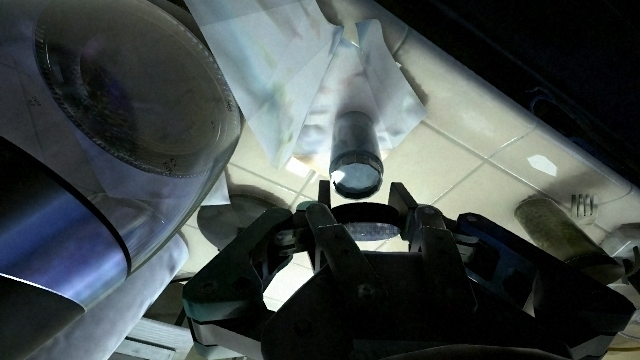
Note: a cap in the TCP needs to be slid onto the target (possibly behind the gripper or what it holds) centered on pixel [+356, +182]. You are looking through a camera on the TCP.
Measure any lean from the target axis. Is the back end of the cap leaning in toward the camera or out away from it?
away

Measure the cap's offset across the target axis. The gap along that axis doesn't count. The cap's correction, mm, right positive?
-2 mm

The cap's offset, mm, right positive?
2 mm

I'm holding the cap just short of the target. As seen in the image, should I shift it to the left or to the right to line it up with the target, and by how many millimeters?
To the left, 2 mm

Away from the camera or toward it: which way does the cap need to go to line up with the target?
away

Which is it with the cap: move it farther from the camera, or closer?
Move it farther from the camera, 3 mm.

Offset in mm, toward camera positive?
3 mm
